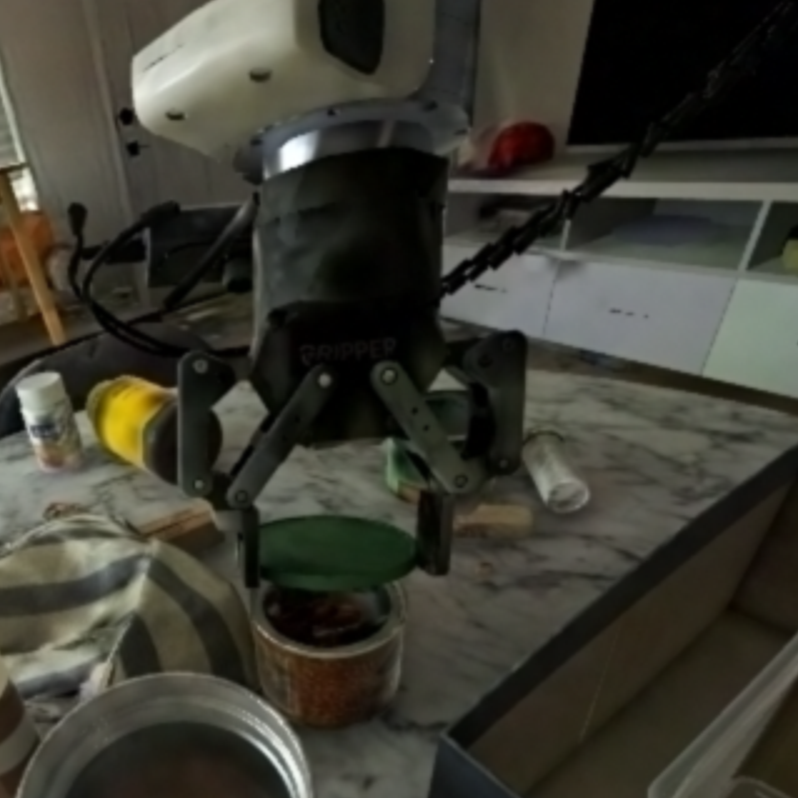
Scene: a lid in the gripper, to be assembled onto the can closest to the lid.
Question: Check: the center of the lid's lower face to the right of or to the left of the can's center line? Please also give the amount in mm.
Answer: 0.5 mm left
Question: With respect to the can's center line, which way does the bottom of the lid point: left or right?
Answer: left
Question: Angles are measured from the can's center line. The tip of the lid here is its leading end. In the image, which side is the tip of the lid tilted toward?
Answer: Left
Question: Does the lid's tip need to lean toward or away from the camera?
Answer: It needs to lean away from the camera.
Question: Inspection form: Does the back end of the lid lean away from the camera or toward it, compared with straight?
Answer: The back end leans 17° away from the camera.
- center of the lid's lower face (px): (323, 554)
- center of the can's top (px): (325, 597)
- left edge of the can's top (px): (247, 597)
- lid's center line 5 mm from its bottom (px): (324, 545)
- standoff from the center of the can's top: 29.5 mm
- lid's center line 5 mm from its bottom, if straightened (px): (323, 546)
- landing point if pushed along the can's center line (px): (324, 596)
